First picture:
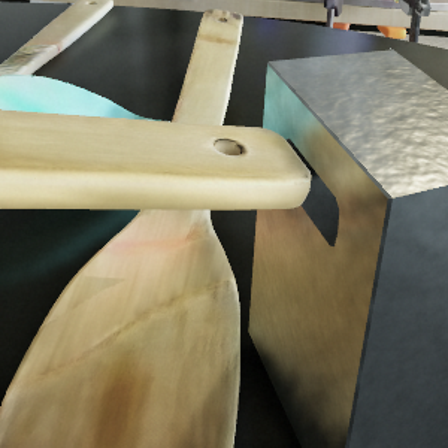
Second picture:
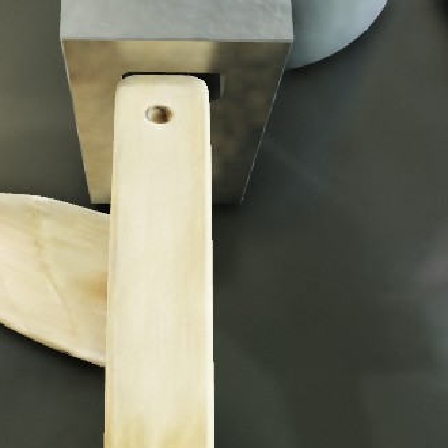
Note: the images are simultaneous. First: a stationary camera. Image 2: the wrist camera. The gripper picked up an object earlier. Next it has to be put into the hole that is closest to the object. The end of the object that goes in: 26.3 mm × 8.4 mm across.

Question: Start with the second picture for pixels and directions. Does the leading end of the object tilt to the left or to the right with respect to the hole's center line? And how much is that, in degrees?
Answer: 1° right

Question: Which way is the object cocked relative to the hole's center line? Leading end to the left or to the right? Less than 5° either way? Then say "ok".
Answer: ok

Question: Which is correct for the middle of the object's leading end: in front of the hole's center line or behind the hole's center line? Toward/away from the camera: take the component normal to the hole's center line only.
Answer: In front

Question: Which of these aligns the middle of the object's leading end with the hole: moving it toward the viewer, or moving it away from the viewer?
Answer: Away

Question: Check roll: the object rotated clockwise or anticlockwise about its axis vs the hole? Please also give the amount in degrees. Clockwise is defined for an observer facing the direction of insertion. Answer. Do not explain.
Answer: 1° anticlockwise

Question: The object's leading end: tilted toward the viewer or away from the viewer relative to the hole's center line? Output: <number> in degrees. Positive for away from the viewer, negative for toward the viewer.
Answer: +11
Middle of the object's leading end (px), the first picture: [296, 165]
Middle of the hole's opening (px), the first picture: [308, 189]
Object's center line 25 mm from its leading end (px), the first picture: [188, 165]
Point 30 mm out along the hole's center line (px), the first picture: [175, 217]
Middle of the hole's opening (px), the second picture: [172, 87]
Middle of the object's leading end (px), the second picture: [162, 82]
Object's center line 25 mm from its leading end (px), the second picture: [161, 148]
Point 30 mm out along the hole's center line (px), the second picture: [173, 178]
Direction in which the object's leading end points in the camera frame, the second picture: [0.00, -0.89, 0.45]
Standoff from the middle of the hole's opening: 2 mm
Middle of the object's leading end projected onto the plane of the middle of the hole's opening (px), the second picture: [162, 75]
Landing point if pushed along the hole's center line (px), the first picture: [304, 164]
